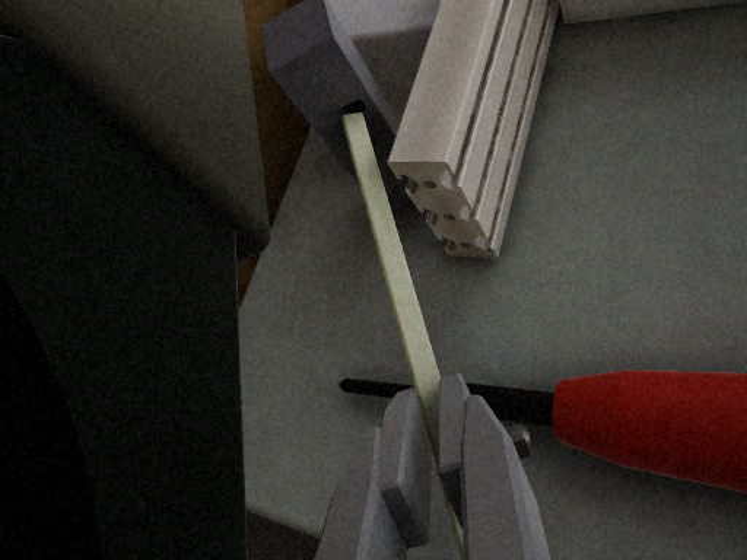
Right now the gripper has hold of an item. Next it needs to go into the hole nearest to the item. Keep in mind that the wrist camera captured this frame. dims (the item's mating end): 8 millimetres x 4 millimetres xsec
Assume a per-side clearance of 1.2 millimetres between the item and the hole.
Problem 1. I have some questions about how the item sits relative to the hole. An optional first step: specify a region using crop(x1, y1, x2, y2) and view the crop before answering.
crop(260, 40, 410, 190)
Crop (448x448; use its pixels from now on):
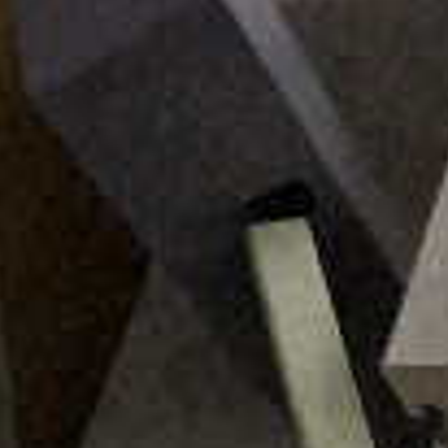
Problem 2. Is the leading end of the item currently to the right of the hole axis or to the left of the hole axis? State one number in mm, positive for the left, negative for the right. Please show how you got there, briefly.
Leading end at (275, 229), hole at (275, 210)
Gap along the axis ≈ 2.3 mm
Pushed straight in, it lands at (272, 217)
Its miss has a component of 5.0 px to the left
Scale that way ≈ 7.81 px/mm
Offset = 5.0 / 7.81 = 0.6 mm
=> 0.6
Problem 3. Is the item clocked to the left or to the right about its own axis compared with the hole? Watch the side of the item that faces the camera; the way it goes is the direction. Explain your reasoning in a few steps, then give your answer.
Across its leading end, its midline runs from (244, 233) to (306, 225)
Matched to the hole, that would run from (248, 243) to (303, 215)
So it's rolled about 27° to the right
=> Right
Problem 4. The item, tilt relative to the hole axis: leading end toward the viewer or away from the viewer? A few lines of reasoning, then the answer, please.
If it were straight, the item would be seen about 42° from end-on
It's seen about 48° from end-on
Its back end leans 48 - 42 = 6° away from the viewer, so its leading end points toward the viewer
=> Toward
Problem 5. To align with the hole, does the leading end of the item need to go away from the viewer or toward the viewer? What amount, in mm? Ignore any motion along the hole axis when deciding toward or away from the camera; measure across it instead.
Toward, 0.9 mm
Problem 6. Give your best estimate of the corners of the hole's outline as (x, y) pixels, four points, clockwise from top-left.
(229, 212), (300, 175), (322, 208), (251, 244)
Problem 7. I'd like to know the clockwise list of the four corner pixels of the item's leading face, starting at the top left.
(245, 222), (306, 214), (305, 236), (244, 244)
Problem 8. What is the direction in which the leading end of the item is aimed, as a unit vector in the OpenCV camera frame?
[-0.23, -0.87, 0.44]
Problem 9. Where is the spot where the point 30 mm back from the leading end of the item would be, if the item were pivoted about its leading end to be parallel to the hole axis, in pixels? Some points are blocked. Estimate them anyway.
(318, 400)
